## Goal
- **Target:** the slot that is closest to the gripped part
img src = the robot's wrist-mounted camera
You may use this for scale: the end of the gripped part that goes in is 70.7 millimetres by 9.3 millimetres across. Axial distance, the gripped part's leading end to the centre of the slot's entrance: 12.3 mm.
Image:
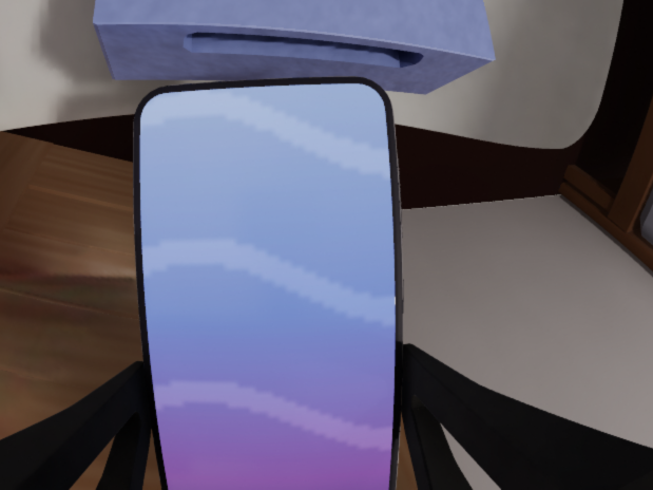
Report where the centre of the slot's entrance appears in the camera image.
(312, 49)
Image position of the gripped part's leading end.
(261, 80)
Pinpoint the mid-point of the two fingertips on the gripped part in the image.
(273, 374)
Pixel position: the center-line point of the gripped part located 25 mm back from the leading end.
(264, 172)
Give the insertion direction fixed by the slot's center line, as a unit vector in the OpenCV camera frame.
[-0.03, -1.00, 0.09]
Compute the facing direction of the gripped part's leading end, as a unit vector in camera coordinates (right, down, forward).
[-0.04, -1.00, 0.08]
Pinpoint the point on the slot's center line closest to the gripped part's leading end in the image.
(314, 88)
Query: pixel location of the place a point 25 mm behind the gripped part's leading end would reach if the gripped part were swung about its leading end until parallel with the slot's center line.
(264, 172)
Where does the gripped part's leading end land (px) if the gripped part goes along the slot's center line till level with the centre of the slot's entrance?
(260, 39)
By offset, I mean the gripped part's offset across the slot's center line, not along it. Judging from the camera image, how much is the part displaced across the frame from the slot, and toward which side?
14.6 mm toward the left
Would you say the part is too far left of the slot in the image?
Yes
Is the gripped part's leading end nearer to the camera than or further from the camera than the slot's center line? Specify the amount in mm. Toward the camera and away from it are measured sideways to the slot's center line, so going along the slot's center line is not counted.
8.8 mm nearer
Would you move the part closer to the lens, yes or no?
No
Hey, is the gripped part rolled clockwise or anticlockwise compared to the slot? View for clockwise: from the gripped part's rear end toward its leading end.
Anticlockwise
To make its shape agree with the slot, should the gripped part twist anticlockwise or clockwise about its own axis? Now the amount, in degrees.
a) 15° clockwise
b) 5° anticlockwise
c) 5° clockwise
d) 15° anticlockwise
a
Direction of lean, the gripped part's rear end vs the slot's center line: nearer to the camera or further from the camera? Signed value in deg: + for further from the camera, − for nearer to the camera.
0
